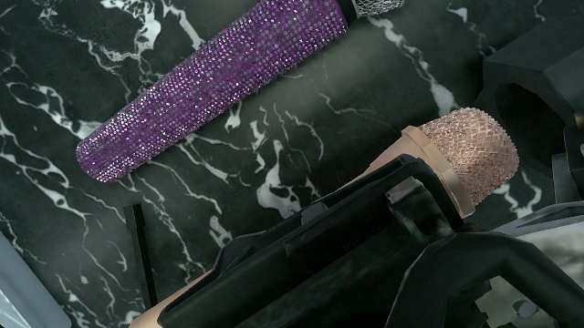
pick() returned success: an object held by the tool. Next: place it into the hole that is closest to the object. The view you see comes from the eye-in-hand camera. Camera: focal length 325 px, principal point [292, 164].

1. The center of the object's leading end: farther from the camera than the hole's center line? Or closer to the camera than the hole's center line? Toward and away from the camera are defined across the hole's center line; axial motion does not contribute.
closer
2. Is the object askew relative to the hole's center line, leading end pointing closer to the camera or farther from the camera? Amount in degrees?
farther, 0.4 deg
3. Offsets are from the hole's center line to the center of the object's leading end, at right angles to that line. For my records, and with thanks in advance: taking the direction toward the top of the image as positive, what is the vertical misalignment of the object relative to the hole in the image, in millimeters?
+5.4 mm
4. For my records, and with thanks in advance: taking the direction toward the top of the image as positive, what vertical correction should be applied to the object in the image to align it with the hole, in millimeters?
-5.4 mm
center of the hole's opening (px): [532, 127]
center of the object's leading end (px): [497, 134]
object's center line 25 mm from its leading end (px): [448, 163]
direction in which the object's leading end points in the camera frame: [0.82, -0.54, -0.19]
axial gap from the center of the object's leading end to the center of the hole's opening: 17.4 mm
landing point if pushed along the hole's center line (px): [532, 114]
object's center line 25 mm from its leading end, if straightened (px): [448, 163]
